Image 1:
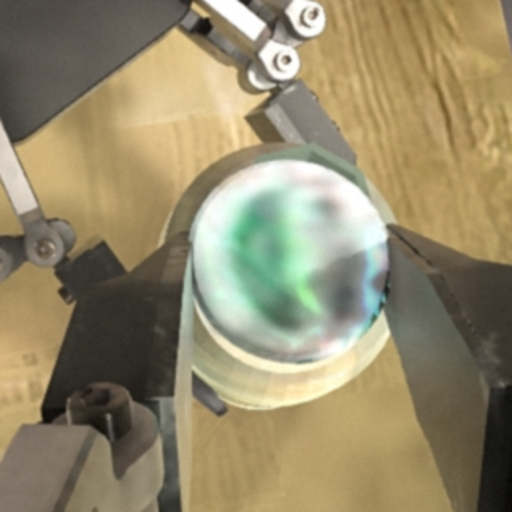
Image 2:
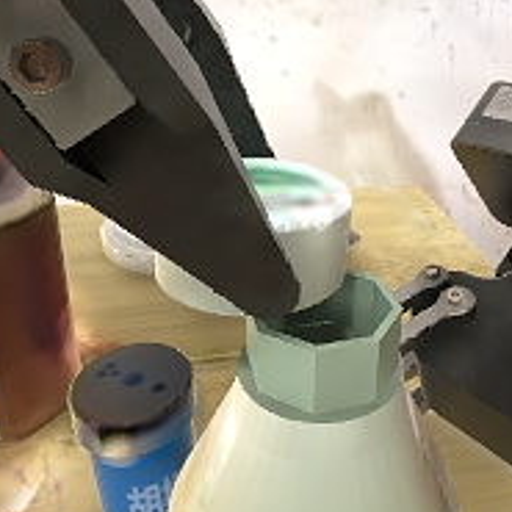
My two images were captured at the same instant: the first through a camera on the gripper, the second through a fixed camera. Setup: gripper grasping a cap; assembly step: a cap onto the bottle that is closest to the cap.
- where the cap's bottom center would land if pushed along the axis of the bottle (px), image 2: (252, 289)
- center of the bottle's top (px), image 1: (303, 214)
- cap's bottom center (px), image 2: (252, 268)
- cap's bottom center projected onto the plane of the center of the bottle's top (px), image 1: (282, 282)
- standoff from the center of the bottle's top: 4.0 mm
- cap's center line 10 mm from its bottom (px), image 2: (254, 212)

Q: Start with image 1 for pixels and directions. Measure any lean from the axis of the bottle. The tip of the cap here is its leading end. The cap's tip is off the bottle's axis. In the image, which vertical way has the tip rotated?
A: Down

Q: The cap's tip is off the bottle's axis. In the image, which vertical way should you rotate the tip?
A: Up

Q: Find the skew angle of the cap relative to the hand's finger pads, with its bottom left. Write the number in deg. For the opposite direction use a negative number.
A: 0
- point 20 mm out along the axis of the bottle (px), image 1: (319, 182)
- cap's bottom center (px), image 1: (284, 278)
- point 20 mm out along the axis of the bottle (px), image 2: (326, 187)
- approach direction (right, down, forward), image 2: [-0.02, 0.93, 0.36]
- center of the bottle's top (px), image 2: (323, 302)

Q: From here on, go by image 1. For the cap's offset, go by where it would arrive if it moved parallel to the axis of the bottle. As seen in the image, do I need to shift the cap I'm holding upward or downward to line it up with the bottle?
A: upward

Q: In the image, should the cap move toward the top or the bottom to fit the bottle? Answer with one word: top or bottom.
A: top
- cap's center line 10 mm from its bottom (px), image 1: (288, 265)
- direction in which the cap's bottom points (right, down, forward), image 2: [-0.07, 0.94, 0.33]
